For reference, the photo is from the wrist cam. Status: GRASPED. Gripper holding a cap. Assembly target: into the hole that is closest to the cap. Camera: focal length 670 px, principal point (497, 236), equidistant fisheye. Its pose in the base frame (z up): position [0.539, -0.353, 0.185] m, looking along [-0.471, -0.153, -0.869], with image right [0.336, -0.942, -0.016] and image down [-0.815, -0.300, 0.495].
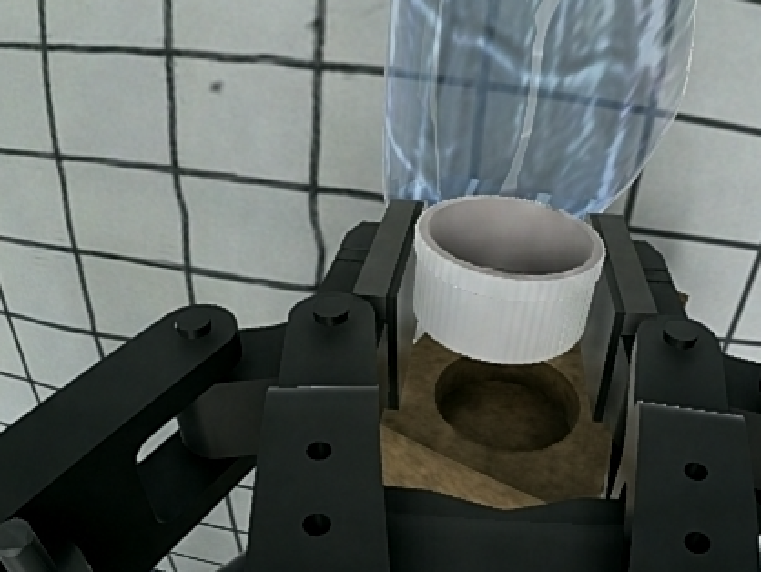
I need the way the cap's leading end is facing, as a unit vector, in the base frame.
[-0.98, -0.21, 0.07]
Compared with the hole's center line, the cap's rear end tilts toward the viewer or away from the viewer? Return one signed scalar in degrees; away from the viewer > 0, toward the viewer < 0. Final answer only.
4
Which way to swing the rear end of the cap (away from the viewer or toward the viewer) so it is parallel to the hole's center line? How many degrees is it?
4 deg toward
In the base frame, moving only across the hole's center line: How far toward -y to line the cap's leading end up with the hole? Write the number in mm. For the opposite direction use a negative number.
5.6
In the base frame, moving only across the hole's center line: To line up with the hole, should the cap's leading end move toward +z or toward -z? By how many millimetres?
9.3 mm -z
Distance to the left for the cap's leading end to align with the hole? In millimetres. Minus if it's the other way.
-4.7
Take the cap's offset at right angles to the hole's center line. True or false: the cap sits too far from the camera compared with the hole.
False
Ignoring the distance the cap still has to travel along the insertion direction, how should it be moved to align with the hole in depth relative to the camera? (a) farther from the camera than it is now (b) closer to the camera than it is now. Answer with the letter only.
a
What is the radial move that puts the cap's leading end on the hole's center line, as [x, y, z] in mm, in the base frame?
[1.2, -5.6, -9.3]
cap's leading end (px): (498, 315)
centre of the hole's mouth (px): (508, 397)
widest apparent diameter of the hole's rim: 147 px
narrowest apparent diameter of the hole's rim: 99 px
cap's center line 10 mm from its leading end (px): (506, 266)
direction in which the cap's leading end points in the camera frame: [-0.13, 0.89, 0.43]
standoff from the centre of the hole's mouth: 28.5 mm
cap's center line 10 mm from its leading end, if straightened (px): (506, 268)
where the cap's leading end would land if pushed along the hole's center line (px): (480, 425)
